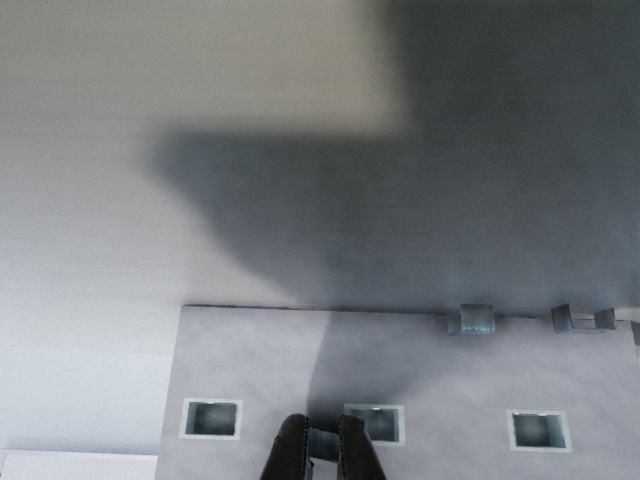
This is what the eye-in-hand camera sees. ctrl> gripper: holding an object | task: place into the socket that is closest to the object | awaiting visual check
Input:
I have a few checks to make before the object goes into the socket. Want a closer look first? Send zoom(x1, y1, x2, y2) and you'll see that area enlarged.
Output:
zoom(230, 250, 460, 480)
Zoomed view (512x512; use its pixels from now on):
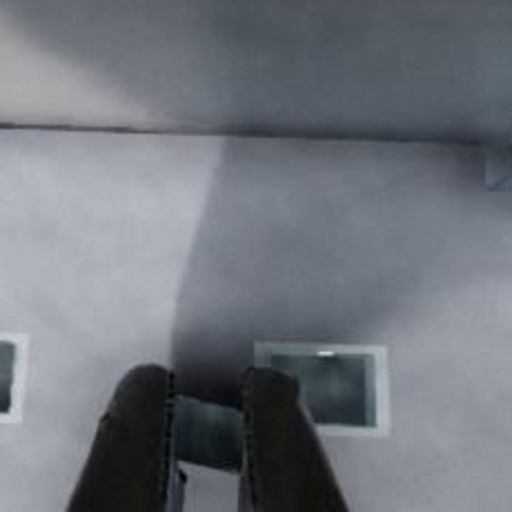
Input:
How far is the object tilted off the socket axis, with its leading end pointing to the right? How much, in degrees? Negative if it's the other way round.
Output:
-0.4
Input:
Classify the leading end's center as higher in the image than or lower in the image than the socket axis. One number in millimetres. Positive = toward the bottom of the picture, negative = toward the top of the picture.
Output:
4.3
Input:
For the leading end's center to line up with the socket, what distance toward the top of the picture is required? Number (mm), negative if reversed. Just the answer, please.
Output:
4.3
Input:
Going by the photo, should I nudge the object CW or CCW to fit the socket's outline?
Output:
Nudge it 10.3° CCW.
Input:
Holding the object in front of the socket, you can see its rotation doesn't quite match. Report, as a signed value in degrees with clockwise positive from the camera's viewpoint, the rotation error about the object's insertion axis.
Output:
+10.3 degrees
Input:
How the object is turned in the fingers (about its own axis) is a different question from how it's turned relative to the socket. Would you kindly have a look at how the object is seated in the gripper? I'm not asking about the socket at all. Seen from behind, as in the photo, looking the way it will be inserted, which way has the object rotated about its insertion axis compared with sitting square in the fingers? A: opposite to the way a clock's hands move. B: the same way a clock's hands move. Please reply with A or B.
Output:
B
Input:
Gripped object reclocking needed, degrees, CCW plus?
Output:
+10.7°
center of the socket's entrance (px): (321, 388)
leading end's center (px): (204, 433)
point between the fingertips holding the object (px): (207, 409)
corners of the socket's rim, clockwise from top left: (266, 350), (374, 354), (377, 428), (266, 424)
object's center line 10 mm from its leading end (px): (205, 437)
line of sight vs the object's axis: 2.3°
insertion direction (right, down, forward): [0.00, 0.38, 0.93]
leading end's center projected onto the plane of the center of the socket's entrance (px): (204, 433)
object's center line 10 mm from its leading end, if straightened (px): (204, 438)
